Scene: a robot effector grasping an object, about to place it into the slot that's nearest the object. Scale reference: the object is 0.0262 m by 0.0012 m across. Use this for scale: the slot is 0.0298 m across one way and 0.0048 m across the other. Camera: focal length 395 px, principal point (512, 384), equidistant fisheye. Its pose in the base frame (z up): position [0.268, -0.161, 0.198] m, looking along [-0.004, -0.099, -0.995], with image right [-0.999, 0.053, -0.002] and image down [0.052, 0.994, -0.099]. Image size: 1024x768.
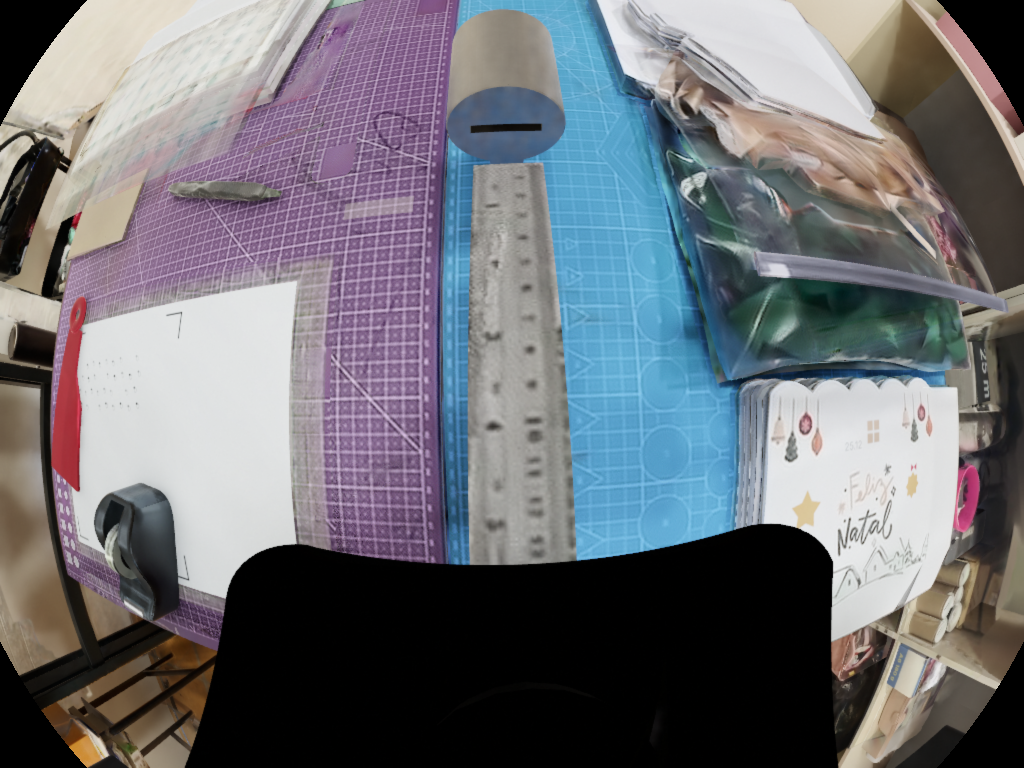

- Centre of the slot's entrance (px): (506, 127)
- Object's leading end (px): (508, 164)
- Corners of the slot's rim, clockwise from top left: (469, 125), (542, 123), (541, 130), (470, 133)
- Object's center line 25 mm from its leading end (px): (510, 209)
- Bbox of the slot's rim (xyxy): [469, 123, 542, 133]
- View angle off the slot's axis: 47.1°
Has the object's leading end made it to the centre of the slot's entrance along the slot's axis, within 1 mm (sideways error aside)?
No
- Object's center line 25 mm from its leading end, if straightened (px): (510, 219)
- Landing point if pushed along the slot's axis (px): (506, 121)
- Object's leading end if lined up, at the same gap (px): (507, 170)
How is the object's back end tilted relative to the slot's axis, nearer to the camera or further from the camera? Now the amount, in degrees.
13.2° nearer
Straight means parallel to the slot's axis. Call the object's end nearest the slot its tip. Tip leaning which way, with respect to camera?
Away from the camera.
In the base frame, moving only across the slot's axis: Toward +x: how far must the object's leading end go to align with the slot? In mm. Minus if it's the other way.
0.2
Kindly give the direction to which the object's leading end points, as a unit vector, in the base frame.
[-0.02, -0.97, -0.23]
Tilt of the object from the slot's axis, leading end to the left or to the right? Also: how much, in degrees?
0.1° right
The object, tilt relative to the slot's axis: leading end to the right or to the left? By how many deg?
0.1° right
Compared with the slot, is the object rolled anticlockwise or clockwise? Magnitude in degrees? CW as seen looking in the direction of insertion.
1.2° anticlockwise
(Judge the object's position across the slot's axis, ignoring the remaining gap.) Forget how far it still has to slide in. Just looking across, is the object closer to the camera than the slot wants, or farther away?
closer
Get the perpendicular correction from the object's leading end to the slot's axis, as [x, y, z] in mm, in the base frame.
[0.2, 0.0, -4.1]
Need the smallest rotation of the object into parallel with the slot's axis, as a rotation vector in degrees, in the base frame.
[-13, 0, 0]
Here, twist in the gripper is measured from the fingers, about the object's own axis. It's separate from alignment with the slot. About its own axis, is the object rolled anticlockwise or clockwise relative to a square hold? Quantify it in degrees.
0.5° anticlockwise
